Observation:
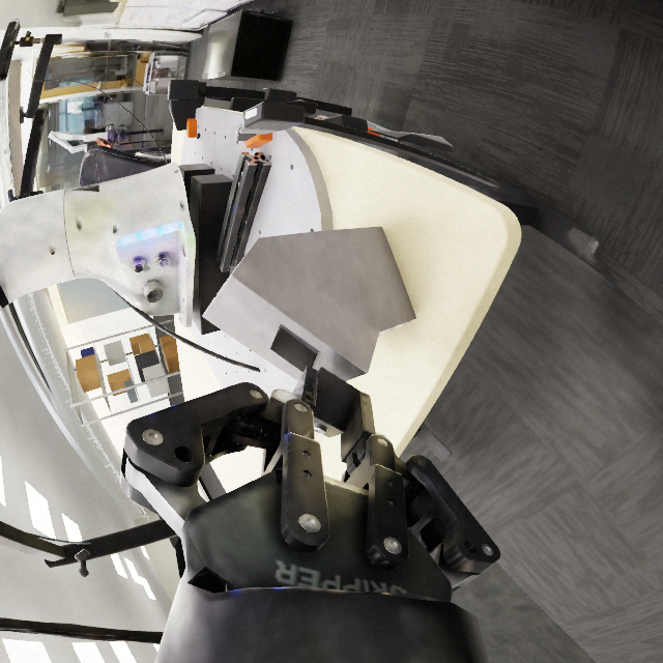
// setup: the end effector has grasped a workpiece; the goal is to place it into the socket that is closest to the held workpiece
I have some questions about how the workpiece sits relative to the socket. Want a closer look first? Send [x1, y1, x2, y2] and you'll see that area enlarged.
[240, 270, 450, 480]
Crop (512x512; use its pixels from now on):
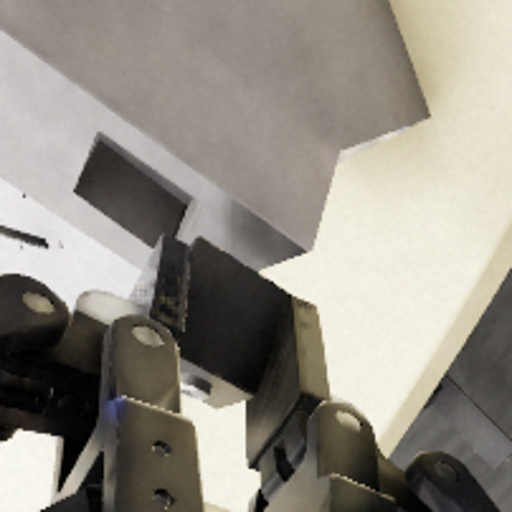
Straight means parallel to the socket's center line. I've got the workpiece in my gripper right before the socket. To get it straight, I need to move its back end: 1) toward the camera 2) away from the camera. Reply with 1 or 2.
1
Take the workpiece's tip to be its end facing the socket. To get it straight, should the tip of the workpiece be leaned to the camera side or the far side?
Lean it 6° to the far side.
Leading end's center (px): (227, 279)
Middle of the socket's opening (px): (135, 200)
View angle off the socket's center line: 60°
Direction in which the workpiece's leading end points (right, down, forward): [0.32, -0.80, 0.50]
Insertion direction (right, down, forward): [0.29, -0.76, 0.59]
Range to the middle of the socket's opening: 18.8 cm
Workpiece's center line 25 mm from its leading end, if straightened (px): (192, 378)
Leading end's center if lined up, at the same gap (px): (119, 236)
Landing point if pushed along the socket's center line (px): (240, 242)
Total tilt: 6°
